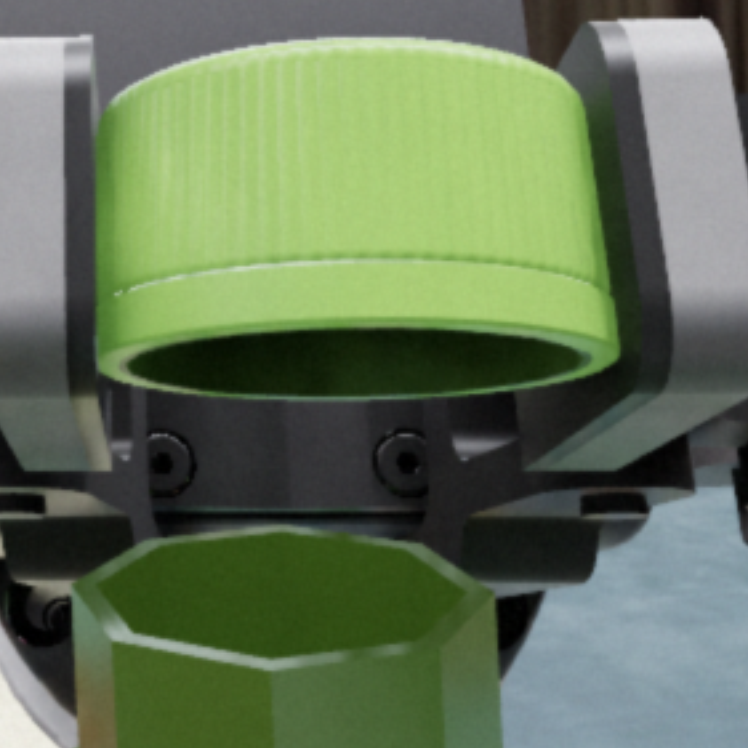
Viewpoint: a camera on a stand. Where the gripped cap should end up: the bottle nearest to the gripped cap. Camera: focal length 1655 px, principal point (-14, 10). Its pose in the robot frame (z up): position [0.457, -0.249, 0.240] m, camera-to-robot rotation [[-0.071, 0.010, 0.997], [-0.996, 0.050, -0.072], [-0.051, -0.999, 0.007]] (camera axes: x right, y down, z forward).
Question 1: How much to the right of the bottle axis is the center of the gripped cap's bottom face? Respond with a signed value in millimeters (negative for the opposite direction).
5
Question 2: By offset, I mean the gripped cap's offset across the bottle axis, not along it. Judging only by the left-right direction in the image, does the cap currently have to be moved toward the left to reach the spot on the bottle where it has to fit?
Yes
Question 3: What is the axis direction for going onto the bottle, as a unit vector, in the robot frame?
[0.00, 0.00, -1.00]
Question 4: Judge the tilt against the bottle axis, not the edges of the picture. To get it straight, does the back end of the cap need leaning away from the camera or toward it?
Toward the camera
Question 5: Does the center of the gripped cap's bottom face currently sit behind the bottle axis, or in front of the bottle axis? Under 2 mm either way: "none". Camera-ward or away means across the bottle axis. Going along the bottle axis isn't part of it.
none
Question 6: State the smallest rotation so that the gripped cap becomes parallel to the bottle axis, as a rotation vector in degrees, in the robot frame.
[-5, -20, 0]
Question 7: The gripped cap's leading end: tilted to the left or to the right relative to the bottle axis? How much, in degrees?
0.0°
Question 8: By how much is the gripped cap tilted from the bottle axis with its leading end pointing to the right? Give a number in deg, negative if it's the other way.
0.0
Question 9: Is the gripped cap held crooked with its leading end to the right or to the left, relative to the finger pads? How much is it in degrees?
left, 0.4°
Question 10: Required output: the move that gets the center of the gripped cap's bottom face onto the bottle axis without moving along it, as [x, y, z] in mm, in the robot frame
[1.6, 4.6, 0.0]
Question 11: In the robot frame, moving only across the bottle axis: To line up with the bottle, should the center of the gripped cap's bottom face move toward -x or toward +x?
+x
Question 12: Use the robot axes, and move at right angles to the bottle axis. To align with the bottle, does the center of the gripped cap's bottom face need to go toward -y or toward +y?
+y
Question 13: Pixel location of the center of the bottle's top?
(276, 588)
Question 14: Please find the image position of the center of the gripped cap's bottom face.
(348, 366)
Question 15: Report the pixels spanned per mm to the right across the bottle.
16.9
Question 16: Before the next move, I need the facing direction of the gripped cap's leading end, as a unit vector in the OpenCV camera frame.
[-0.01, 0.94, -0.35]
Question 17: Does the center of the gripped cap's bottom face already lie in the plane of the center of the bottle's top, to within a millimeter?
no
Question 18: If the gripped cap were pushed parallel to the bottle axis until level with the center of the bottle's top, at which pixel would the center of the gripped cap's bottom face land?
(360, 591)
